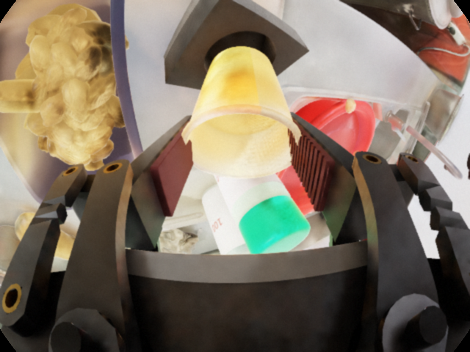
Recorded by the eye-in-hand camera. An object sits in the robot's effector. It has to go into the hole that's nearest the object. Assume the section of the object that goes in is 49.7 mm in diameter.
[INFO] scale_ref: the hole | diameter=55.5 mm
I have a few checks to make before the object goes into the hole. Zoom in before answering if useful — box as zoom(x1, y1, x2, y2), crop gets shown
zoom(100, 0, 340, 240)
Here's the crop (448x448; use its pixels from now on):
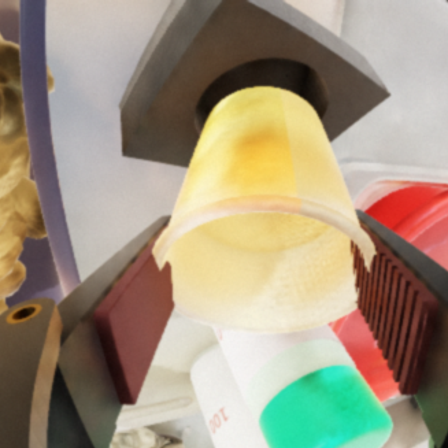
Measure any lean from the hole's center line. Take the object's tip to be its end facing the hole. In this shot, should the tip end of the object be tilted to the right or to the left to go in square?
It should be tilted to the left.
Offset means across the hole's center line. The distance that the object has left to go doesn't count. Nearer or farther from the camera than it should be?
farther
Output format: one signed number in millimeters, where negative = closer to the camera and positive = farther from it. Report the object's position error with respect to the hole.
1.6
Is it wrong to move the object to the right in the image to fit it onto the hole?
No
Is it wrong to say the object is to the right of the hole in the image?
Yes
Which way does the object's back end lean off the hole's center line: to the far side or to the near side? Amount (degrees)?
near side, 17°
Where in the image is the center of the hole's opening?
[263, 112]
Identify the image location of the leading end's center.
[263, 135]
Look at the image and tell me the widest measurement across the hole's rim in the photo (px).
137 px
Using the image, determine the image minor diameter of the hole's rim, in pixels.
93 px
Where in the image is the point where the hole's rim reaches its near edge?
[244, 62]
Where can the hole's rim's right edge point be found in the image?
[328, 93]
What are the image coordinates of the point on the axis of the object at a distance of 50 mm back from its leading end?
[264, 226]
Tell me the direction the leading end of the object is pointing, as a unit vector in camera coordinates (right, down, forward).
[0.02, -0.90, 0.44]
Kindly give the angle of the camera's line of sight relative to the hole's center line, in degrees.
45°
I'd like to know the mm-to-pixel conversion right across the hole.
2.5
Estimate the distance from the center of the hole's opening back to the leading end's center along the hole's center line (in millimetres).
11.0 mm
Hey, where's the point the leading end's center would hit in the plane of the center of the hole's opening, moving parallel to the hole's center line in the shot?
[257, 117]
